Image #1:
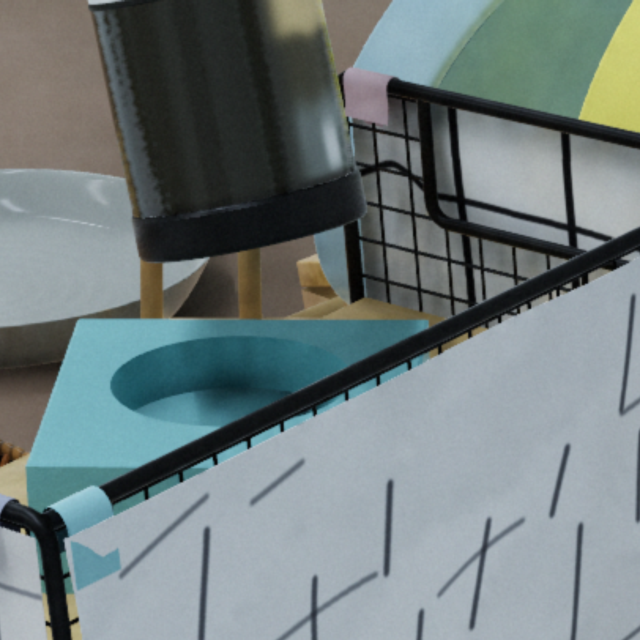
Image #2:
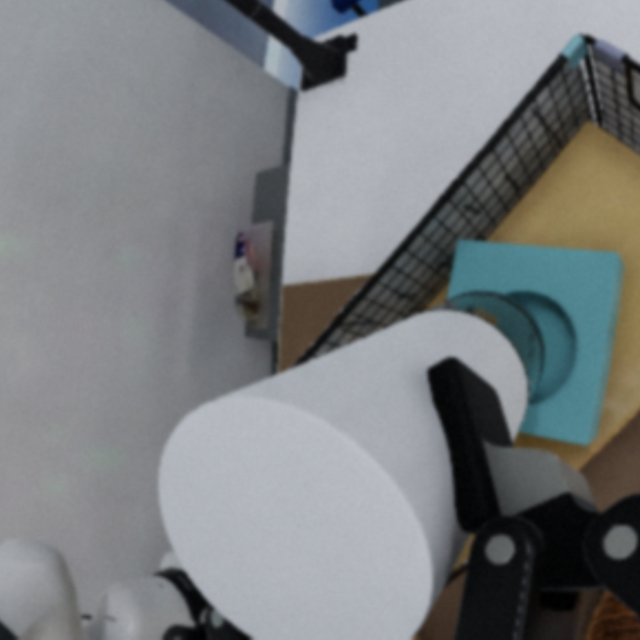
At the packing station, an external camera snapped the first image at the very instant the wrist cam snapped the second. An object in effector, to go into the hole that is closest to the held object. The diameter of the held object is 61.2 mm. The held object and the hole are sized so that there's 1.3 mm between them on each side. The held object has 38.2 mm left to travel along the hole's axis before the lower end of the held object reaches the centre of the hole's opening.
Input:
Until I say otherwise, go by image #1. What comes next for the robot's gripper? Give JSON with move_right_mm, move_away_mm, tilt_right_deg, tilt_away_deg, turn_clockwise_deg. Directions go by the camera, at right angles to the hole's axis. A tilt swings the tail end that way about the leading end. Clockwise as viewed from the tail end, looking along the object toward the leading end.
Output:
{"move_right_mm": -7.5, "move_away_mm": -4.8, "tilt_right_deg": 10, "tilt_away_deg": -14, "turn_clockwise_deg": 0}
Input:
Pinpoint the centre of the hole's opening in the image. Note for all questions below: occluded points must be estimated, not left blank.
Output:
(230,380)
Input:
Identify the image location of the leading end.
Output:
(254,237)
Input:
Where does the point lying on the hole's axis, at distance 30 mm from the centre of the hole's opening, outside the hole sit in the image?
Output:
(226,273)
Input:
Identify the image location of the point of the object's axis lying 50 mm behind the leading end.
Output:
(214,50)
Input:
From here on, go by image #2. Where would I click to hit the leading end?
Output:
(482,352)
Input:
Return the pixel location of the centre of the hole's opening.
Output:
(519,348)
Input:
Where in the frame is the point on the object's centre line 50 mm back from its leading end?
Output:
(457,378)
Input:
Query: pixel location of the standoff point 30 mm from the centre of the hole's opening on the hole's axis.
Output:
(503,344)
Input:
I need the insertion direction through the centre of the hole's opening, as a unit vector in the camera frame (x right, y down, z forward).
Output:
[0.50, 0.28, 0.82]
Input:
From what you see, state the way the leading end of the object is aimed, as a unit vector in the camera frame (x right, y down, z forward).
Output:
[0.36, 0.05, 0.93]
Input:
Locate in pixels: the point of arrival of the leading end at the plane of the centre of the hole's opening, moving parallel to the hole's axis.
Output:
(506,356)
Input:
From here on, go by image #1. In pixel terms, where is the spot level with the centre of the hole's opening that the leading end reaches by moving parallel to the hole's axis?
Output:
(258,372)
